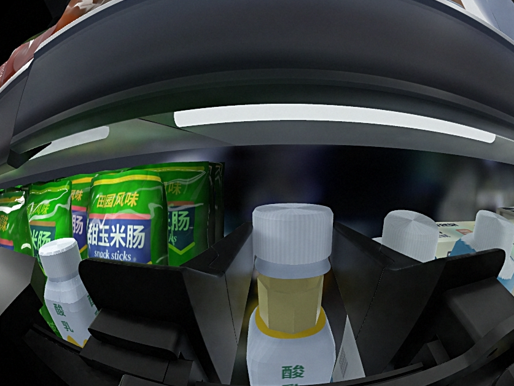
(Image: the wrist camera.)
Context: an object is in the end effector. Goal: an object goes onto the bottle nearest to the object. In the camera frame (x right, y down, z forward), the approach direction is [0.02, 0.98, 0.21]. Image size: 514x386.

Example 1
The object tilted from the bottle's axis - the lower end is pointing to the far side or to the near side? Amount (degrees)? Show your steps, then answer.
If it were straight, the object would be seen about 64° from end-on
It's seen about 68° from end-on
Its upper end leans 68 - 64 = 4° to the far side, so its lower end points to the near side
Answer: Near side, 4 degrees

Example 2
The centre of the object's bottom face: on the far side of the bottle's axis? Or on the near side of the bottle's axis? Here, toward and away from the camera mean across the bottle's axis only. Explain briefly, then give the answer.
Lower end at (292, 262), bottle at (290, 276)
Gap along the axis ≈ 5.0 mm
Pushed straight on, it lands at (292, 271)
Its miss has a component of 5.4 px to the far side
Scale that way ≈ 1.01 px/mm
Offset = 5.4 / 1.01 = 5.3 mm
Answer: Far side
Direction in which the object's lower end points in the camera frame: [0.01, 0.99, 0.14]
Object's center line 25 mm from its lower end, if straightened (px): (292, 211)
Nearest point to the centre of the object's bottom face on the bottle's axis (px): (291, 267)
